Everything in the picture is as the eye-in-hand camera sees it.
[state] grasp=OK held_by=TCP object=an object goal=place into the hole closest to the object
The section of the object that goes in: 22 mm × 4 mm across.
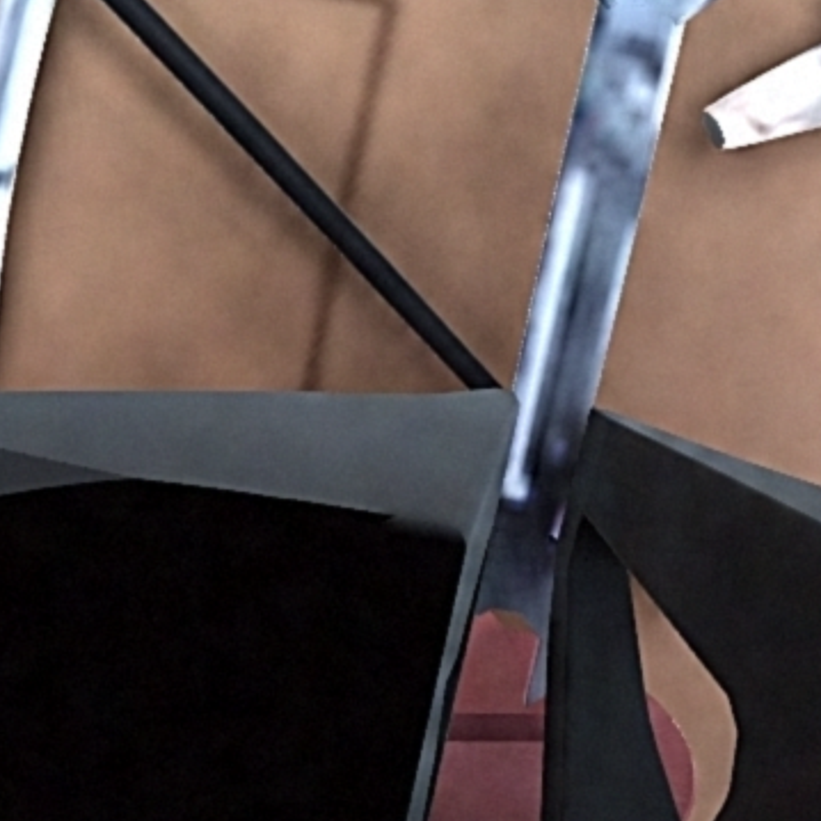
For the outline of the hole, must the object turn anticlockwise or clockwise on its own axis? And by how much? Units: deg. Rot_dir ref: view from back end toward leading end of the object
Anticlockwise, 13°
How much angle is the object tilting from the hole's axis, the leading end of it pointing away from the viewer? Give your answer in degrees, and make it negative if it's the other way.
6
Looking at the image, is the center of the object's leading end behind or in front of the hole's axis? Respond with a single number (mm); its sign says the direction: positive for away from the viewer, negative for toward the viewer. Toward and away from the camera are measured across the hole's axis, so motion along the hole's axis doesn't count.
3
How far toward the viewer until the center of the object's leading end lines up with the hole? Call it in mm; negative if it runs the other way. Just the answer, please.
3
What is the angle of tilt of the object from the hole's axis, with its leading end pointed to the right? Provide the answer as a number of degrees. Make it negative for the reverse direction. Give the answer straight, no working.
-1
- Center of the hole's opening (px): (481, 727)
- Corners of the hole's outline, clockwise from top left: (387, 710), (561, 713), (574, 741), (392, 740)
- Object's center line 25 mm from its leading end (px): (522, 534)
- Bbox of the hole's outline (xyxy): [387, 710, 574, 741]
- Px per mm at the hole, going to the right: 7.6
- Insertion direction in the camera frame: [-0.19, 0.93, 0.32]
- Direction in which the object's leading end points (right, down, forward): [-0.21, 0.89, 0.41]
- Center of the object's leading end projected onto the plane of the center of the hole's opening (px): (482, 712)
